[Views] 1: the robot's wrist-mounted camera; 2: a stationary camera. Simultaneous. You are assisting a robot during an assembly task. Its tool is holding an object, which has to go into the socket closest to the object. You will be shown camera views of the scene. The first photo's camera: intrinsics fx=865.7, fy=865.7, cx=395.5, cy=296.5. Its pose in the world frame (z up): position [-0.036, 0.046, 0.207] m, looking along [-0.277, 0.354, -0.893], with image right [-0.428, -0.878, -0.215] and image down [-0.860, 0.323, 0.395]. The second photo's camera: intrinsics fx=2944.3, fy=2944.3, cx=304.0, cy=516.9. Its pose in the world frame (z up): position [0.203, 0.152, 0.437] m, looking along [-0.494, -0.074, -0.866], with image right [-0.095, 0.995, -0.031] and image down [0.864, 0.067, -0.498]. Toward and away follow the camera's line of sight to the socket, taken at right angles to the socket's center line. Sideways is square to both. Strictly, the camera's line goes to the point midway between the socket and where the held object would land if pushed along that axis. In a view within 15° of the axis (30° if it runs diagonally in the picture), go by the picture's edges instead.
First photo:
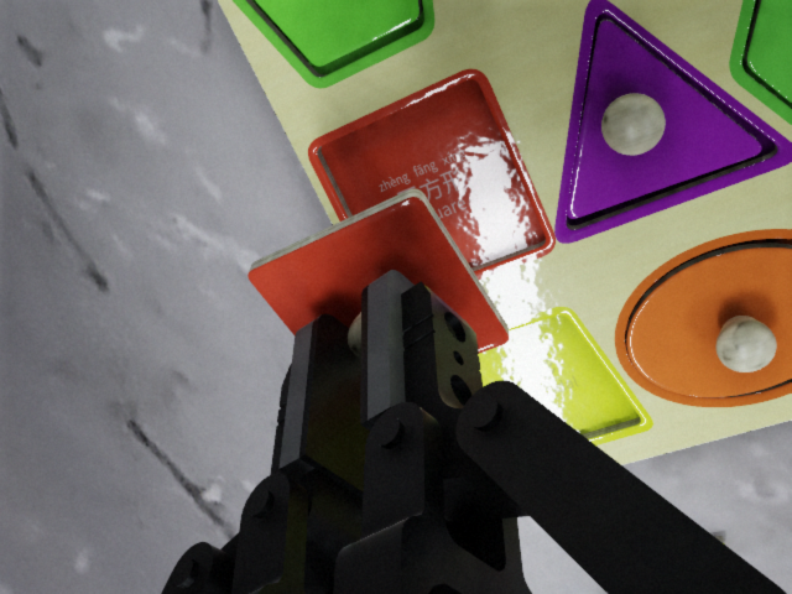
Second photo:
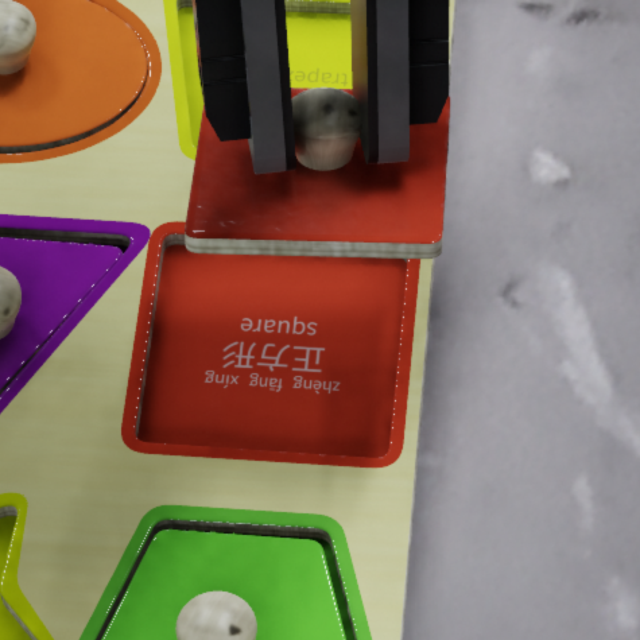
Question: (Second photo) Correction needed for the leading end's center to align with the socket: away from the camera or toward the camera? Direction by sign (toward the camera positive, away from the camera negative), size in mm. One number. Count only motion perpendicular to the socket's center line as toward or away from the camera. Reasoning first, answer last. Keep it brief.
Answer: The second photo: leading end at (321, 178), socket at (273, 342)
The first photo: leading end at (381, 298), socket at (430, 196)
Let g be the gap along the axis, d the offset away from the second photo's camera, and s the offset to the right in the second photo
s ≈ 9.7 mm
In the second photo it looks 26.4 mm out along the axis: 0.55 g + 0.83 d - 0.01 s = 26.4
In the first photo it looks 2.6 mm across the axis (right is positive): 0.9 d - 0.44 s = 2.6
Solving: g = 36.7 mm, d = 7.6 mm
Final answer: 7.6
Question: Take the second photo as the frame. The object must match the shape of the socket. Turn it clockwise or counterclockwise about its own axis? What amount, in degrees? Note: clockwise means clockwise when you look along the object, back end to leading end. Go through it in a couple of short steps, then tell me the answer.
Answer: Across its leading end, its midline runs from (196, 175) to (446, 181)
Matched to the socket, that would run from (196, 172) to (446, 184)
So it's rolled about 2° counterclockwise
Final answer: clockwise, 2°
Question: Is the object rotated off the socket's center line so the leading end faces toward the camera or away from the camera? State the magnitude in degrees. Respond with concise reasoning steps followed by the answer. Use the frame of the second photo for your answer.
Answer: If it were straight, the object would be seen about 36° from end-on
It's seen about 53° from end-on
Its back end leans 53 - 36 = 17° away from the camera, so its leading end points toward the camera
Final answer: toward, 17°
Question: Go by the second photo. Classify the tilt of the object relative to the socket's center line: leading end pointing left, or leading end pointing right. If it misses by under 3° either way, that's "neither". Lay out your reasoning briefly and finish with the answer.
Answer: Leading end at (321, 178)
10 mm back along its center line: (320, 129)
If it were straight, that would be at (319, 141)
The difference has a component of 1.3 px right
At about 6.14 px/mm, that's 1.3 / 6.14 = 0.2 mm
Its back end leans asin(0.2 / 10) = 1° that way, so its leading end points left
Final answer: neither
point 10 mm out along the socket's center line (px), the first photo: (422, 209)
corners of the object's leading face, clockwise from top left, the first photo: (246, 264), (418, 184), (511, 331), (350, 392)
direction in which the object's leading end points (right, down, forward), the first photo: [0.07, -0.61, 0.79]
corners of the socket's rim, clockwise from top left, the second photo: (162, 230), (409, 245), (389, 458), (132, 441)
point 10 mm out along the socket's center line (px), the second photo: (271, 310)
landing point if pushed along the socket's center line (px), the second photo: (326, 302)
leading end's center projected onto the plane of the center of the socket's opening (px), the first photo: (414, 240)
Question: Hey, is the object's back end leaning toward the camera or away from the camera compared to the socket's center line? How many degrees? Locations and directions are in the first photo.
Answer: away, 9°
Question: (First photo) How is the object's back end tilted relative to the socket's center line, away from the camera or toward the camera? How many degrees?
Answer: away, 9°
